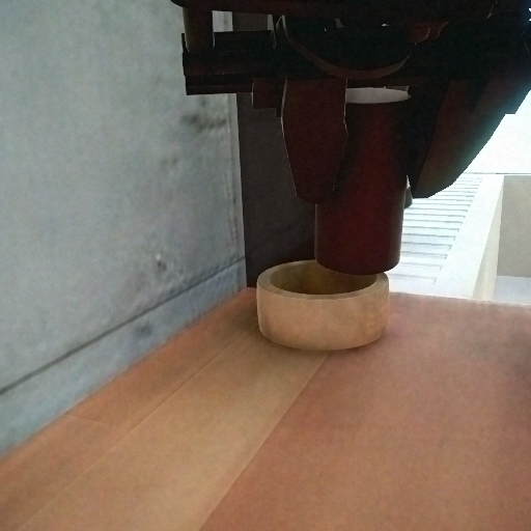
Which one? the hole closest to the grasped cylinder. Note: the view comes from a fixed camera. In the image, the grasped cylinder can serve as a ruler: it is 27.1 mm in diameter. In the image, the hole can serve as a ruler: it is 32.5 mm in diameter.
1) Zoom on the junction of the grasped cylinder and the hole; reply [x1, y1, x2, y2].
[170, 10, 480, 320]
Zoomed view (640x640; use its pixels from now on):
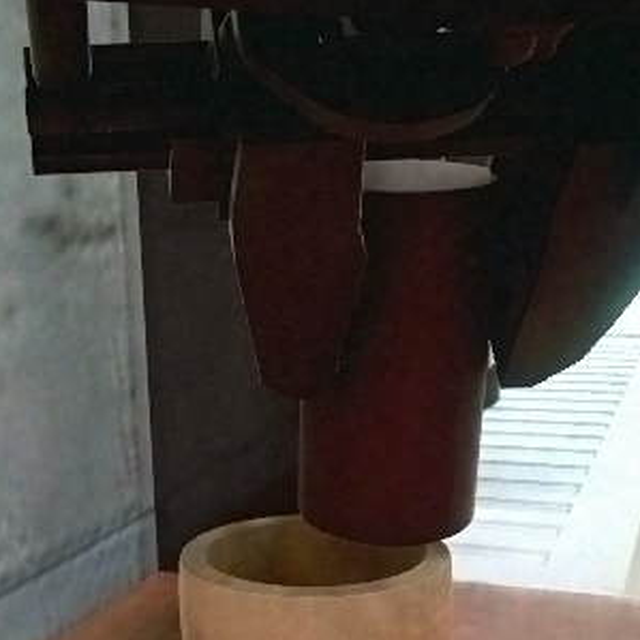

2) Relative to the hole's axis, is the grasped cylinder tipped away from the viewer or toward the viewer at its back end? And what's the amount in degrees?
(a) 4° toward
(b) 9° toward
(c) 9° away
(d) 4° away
b

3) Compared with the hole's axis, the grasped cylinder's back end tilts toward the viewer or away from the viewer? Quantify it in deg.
Toward, 9°

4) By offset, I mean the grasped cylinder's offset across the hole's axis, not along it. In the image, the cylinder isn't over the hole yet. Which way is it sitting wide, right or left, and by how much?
Right, 10.9 mm

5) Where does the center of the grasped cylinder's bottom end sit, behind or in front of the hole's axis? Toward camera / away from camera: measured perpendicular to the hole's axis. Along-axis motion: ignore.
Behind

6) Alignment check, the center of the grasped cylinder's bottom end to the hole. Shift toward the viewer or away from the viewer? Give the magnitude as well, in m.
Toward, 0.0099 m
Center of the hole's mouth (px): [313, 549]
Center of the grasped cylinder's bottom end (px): [385, 509]
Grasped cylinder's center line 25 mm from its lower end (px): [392, 355]
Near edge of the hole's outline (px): [310, 586]
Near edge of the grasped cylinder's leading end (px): [387, 548]
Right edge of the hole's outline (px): [425, 549]
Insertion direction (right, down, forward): [0.04, 0.96, 0.28]
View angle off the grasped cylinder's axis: 65°
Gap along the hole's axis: 0.0035 m
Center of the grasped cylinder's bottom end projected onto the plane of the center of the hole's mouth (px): [385, 530]
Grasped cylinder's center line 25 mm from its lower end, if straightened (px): [386, 349]
